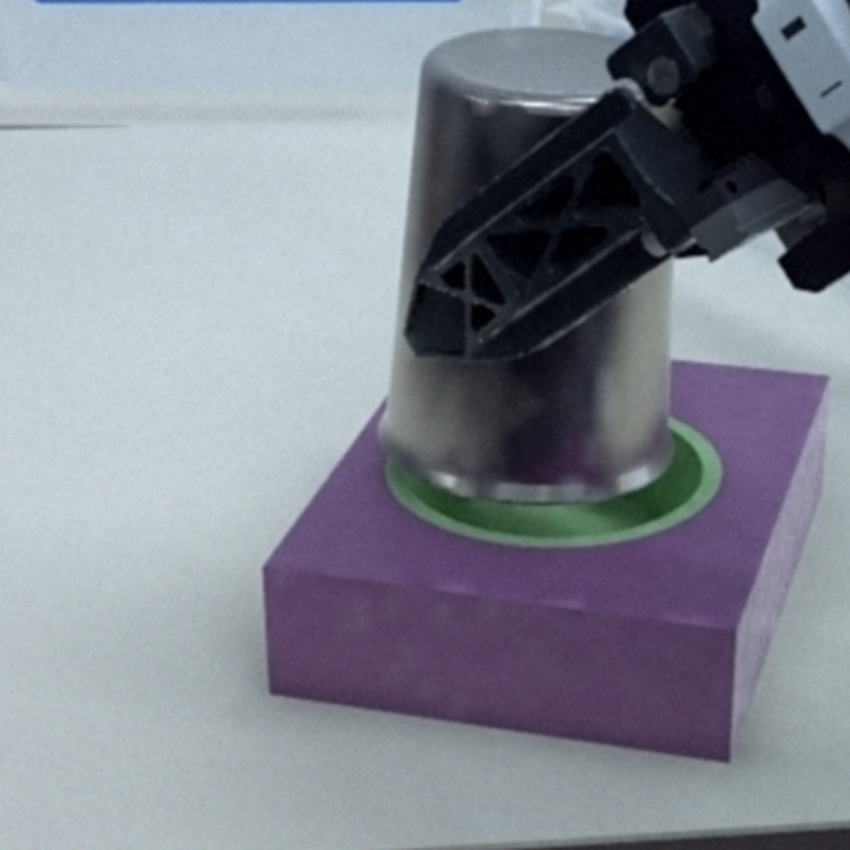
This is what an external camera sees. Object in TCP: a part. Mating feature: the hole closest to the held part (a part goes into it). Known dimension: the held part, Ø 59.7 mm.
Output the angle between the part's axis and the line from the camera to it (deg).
65
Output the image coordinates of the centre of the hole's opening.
(552, 466)
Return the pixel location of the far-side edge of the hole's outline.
(552, 402)
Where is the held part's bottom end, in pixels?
(525, 438)
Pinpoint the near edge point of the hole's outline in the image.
(553, 537)
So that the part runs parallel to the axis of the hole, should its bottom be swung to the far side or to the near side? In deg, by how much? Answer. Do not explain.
1° to the far side
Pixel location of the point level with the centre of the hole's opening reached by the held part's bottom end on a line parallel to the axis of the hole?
(525, 464)
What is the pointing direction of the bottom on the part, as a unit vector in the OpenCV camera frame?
[-0.04, 0.88, 0.47]
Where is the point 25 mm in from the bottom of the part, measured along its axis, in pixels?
(533, 324)
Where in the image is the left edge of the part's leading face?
(378, 430)
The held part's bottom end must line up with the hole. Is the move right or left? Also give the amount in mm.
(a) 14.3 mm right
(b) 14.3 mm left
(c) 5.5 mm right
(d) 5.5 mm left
c
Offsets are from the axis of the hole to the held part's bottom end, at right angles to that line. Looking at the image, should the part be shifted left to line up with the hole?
No
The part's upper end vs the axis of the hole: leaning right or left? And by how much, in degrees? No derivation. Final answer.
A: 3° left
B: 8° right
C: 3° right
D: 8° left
C
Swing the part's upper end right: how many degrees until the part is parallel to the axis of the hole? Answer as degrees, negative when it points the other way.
-3
